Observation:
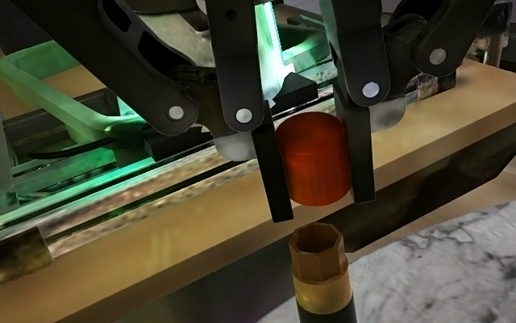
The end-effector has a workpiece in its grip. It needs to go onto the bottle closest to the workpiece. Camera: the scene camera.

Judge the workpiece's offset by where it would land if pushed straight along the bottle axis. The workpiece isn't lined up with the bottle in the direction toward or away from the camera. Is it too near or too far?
Too far
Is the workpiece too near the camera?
No
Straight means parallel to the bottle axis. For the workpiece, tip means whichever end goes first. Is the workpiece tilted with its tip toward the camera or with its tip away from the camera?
It's tilted 10.5° with its tip away from the camera.
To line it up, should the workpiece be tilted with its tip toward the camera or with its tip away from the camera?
Tilt it 10.5° with its tip toward the camera.
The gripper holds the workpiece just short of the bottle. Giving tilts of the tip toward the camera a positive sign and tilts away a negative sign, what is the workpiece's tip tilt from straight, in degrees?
-10.5°
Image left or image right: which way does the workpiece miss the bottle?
Image right
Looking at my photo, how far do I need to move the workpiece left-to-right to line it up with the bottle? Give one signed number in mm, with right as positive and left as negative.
-3.4 mm
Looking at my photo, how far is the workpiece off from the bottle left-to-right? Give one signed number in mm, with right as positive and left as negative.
+3.4 mm
